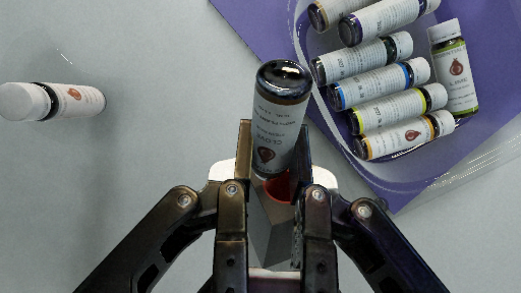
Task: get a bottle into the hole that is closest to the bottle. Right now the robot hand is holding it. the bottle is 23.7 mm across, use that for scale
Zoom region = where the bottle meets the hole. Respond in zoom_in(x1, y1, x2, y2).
zoom_in(190, 0, 410, 220)
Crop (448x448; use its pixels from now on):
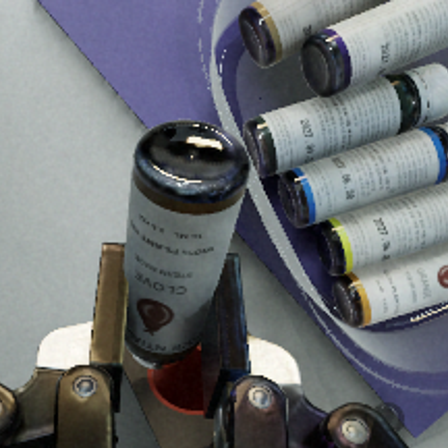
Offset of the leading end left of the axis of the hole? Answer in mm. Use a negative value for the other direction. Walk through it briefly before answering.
Leading end at (157, 346), hole at (191, 377)
Gap along the axis ≈ 13.8 mm
Pushed straight in, it lands at (152, 375)
Its miss has a component of 38.6 px left
Scale that way ≈ 3.23 px/mm
Offset = 38.6 / 3.23 = 12.0 mm
So: 12.0
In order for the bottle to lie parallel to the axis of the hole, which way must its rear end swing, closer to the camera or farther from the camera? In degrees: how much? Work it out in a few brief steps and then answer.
Leading end at (157, 346)
50 mm back along its center line: (180, 223)
If it were straight, that would be at (178, 204)
The difference has a component of 16.5 px closer to the camera
At about 2.57 px/mm, that's 16.5 / 2.57 = 6.4 mm
Its rear end leans asin(6.4 / 50) = 7° that way, so its leading end points farther from the camera
So: 7° farther
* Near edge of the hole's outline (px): (186, 409)
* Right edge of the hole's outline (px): (230, 385)
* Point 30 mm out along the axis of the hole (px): (207, 310)
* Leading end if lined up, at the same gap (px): (198, 348)
